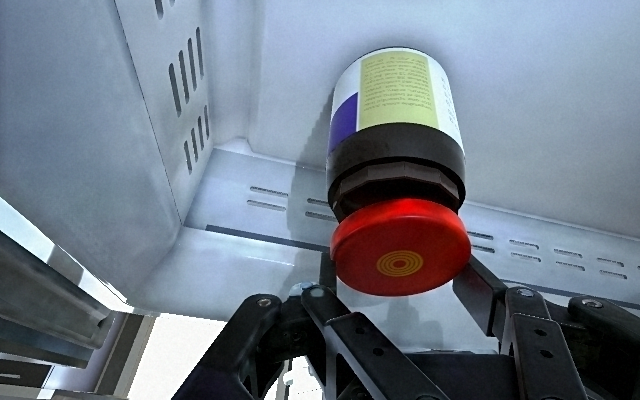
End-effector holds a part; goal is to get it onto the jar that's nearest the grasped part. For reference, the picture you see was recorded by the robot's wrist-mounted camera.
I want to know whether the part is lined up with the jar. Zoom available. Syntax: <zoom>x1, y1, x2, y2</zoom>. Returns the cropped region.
<zoom>310, 120, 530, 340</zoom>
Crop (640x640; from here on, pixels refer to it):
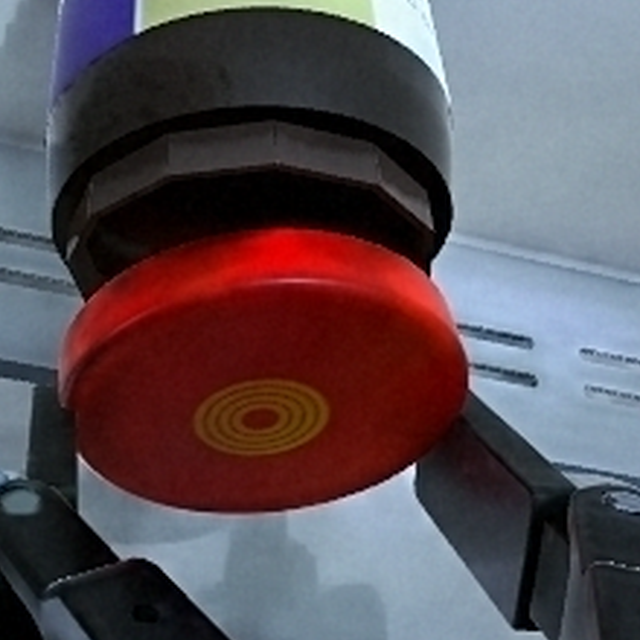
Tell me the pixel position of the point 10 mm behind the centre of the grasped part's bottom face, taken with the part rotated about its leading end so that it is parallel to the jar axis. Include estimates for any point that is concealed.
(252, 419)
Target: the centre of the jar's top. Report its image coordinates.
(244, 275)
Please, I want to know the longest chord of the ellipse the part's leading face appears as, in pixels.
395 px
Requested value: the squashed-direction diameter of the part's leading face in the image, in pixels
236 px
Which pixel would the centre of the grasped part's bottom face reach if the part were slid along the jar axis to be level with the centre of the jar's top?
(248, 317)
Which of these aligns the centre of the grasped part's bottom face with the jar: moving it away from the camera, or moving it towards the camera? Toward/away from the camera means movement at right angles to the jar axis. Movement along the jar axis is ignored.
towards
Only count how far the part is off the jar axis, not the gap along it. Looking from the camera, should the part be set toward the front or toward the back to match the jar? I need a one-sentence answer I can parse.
It should be set toward the front.
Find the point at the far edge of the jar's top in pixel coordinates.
(247, 356)
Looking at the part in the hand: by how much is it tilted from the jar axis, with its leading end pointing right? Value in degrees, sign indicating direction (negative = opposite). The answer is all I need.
-7
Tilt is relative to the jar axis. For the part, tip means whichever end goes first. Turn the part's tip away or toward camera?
toward
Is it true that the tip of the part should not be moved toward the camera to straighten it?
No
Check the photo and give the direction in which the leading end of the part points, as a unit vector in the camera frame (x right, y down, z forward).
[0.02, -0.70, 0.72]
